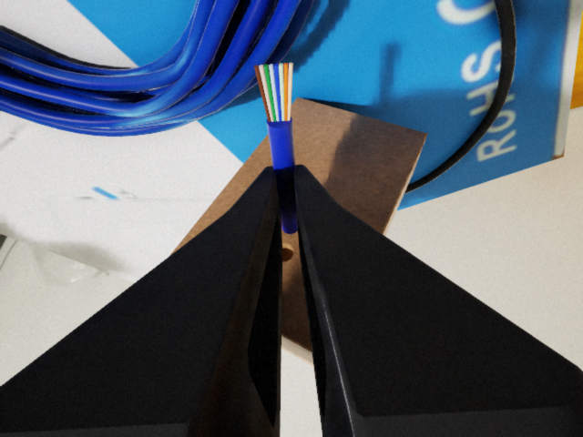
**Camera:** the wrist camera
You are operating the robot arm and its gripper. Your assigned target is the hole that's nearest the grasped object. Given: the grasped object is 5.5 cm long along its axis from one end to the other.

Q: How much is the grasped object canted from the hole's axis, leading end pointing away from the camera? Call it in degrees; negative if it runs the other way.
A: -4.2

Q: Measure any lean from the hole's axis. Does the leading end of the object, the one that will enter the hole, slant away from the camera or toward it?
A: toward

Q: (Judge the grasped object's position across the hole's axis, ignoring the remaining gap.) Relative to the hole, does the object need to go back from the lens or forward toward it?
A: Forward toward the lens, 1 mm.

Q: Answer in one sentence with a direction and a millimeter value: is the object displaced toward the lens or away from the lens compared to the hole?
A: It is displaced 1 mm away from the lens.
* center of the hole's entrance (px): (283, 252)
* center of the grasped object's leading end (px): (290, 226)
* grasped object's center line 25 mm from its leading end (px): (284, 173)
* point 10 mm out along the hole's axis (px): (280, 238)

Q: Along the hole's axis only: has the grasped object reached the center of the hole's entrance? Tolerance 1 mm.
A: no
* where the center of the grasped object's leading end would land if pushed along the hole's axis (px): (293, 246)
